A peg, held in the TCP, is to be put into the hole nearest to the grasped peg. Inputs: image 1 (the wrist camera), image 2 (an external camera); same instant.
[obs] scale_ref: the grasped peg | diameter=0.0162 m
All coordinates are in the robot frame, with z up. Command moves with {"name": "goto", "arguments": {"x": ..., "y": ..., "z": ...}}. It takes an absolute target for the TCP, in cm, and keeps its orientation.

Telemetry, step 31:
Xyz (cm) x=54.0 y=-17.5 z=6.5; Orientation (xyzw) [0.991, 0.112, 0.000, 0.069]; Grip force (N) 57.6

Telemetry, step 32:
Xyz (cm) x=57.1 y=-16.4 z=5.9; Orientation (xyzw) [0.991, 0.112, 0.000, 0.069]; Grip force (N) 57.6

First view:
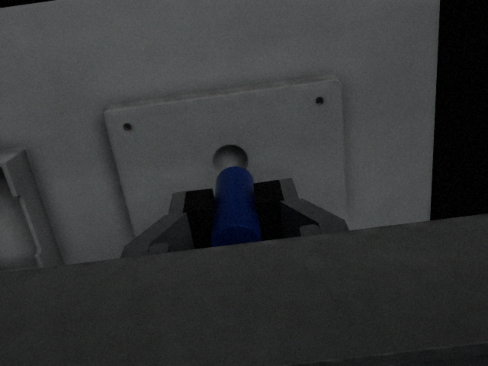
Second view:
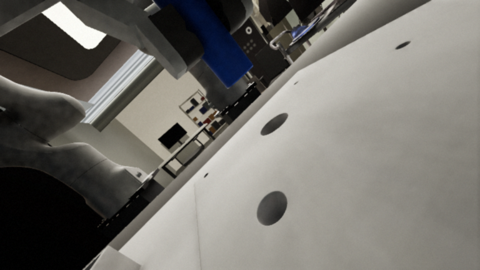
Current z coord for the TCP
5.9
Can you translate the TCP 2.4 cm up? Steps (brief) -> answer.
Now at x=57.1 y=-16.4 z=5.9
Move by x=0.0 y=0.0 z=2.4
x: 57.1 + 0.0 = 57.1
y: -16.4 + 0.0 = -16.4
z: 5.9 + 2.4 = 8.3
Answer: {"name": "goto", "arguments": {"x": 57.1, "y": -16.4, "z": 8.3}}
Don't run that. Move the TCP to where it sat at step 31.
{"name": "goto", "arguments": {"x": 54.0, "y": -17.5, "z": 6.5}}
